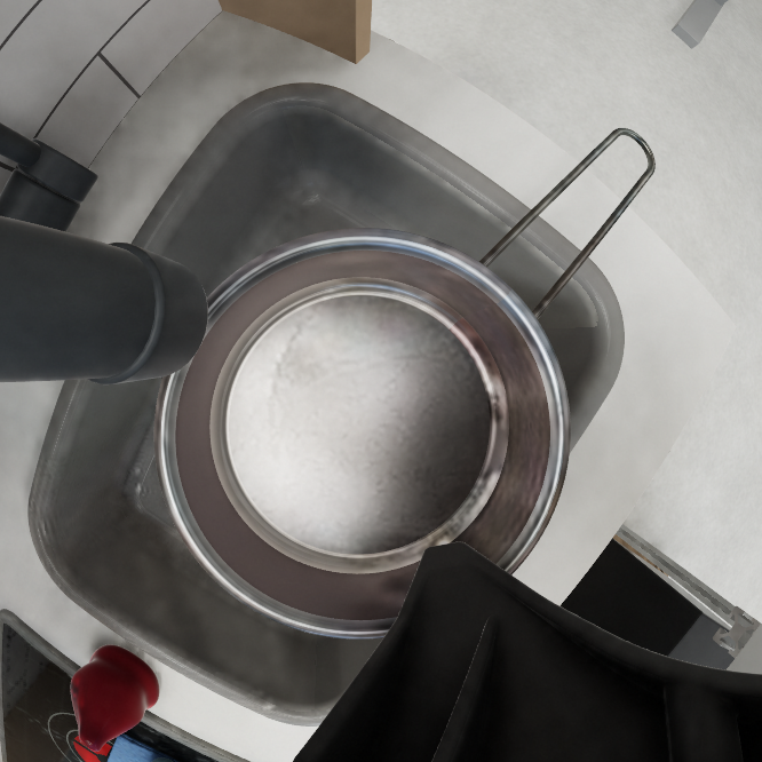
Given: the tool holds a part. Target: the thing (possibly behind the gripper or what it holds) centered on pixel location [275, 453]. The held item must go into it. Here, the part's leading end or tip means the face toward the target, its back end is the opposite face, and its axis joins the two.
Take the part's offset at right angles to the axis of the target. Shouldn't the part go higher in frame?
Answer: No

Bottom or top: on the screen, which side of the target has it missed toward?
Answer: top

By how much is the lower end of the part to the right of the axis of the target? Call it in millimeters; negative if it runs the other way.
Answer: +30.2

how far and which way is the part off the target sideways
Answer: 30.2 mm right

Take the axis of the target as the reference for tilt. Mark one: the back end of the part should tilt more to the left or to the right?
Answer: left

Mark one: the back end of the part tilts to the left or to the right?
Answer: right

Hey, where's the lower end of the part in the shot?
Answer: (361, 431)

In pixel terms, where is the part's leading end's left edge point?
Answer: (218, 436)

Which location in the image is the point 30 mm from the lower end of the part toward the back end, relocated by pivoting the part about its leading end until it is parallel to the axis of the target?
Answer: (359, 457)

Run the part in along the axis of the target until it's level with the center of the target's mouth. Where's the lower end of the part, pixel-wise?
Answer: (362, 419)

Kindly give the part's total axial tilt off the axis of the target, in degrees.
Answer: 4°
